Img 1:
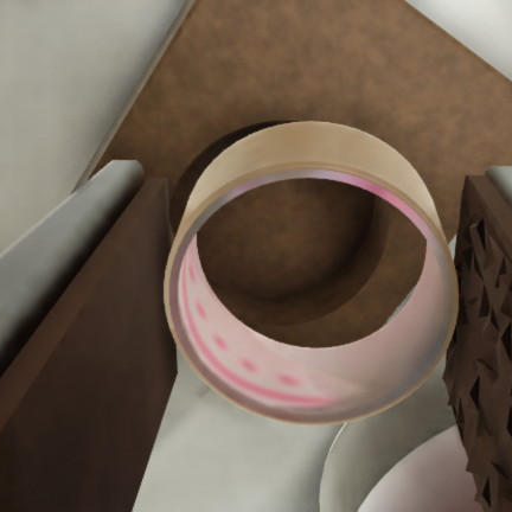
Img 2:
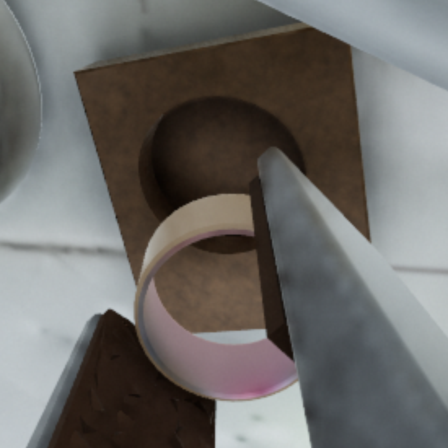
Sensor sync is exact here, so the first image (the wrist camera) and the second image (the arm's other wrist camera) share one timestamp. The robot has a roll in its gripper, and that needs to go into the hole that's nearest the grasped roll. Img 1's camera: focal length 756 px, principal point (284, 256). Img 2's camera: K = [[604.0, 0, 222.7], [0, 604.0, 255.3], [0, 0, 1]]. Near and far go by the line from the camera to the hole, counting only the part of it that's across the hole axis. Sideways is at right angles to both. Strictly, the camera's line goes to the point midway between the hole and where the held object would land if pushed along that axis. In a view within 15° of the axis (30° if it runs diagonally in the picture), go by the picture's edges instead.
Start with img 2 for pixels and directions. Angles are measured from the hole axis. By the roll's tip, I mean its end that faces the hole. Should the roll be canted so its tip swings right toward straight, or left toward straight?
Right
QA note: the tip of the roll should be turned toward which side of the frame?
Right
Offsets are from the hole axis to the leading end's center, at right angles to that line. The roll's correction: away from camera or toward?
Toward the camera.
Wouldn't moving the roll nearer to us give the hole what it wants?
Yes
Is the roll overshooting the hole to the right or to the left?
right
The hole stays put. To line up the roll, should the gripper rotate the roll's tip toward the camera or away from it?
Rotate the tip 8° toward the camera.
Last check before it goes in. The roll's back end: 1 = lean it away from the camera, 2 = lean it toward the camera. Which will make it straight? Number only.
1
